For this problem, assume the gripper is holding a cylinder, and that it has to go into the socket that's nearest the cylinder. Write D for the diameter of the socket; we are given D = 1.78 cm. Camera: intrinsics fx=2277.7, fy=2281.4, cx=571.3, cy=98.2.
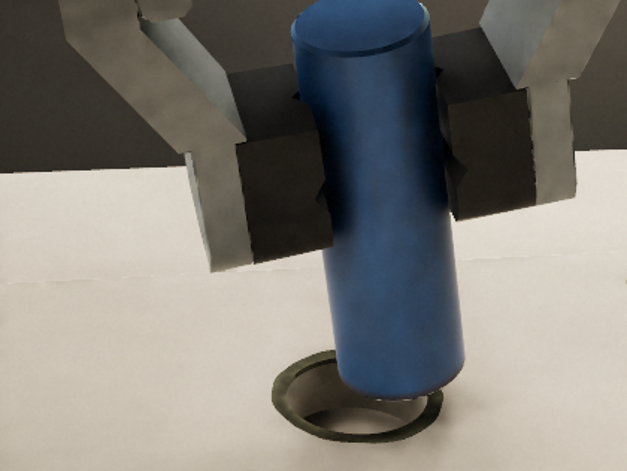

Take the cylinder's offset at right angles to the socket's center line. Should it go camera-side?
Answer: No.
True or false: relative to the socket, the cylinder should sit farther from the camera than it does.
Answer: True
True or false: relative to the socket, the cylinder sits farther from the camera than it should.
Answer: False
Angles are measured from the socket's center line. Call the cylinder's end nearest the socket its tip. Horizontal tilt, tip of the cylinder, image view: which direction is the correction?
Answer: Left
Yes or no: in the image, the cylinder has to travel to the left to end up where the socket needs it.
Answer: Yes
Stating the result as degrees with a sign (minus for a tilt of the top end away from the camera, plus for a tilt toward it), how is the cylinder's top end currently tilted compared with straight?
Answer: +5°
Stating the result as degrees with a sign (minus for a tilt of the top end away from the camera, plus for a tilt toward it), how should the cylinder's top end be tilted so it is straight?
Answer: -5°
